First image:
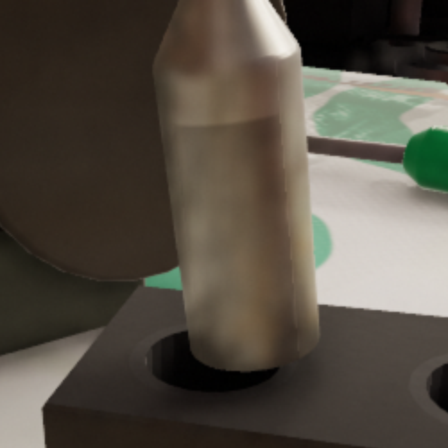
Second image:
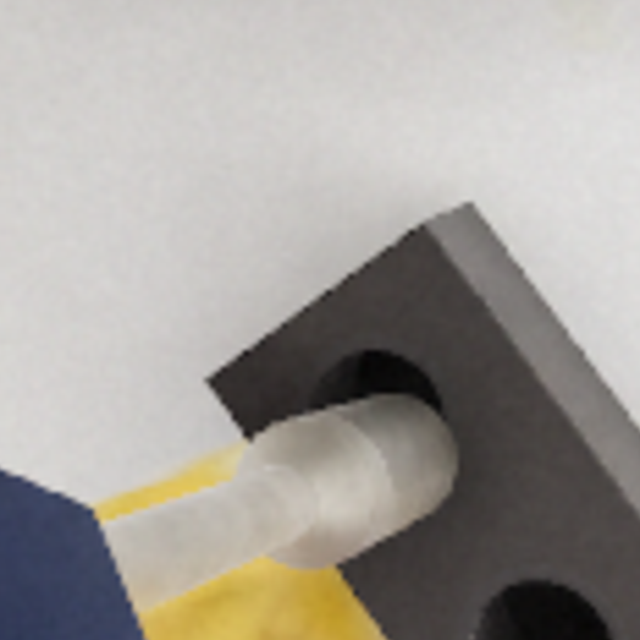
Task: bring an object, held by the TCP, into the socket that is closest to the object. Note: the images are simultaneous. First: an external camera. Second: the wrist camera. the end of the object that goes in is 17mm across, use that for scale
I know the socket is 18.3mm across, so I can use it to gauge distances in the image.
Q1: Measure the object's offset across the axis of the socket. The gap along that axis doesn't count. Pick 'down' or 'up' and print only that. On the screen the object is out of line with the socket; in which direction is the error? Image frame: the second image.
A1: down

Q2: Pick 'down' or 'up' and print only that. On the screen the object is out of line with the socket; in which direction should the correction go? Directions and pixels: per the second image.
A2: up

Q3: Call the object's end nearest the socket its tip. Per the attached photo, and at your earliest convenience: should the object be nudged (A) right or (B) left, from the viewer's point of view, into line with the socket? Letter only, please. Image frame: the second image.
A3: B

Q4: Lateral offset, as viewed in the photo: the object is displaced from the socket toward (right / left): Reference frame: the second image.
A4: Right

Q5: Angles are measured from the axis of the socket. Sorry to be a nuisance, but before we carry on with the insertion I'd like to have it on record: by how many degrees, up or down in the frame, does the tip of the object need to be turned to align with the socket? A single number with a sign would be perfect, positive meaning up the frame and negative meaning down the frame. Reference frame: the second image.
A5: +5°

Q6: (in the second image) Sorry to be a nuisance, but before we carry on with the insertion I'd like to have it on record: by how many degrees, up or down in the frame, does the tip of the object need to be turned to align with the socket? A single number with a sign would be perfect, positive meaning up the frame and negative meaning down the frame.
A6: +5°

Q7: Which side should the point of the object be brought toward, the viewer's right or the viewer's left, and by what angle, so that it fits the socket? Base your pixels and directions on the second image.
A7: The viewer's left, 5°

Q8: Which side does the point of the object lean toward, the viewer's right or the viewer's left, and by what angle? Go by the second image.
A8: The viewer's right, 5°
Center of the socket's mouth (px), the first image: (213, 358)
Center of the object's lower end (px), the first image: (254, 343)
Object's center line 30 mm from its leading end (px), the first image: (230, 110)
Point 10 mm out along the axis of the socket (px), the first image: (213, 288)
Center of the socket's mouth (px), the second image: (375, 417)
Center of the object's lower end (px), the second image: (395, 457)
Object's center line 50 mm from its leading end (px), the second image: (253, 516)
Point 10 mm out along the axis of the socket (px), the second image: (357, 433)
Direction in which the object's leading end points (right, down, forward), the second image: [0.39, 0.04, 0.92]
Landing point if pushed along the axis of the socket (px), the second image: (399, 452)
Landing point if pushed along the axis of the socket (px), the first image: (254, 362)
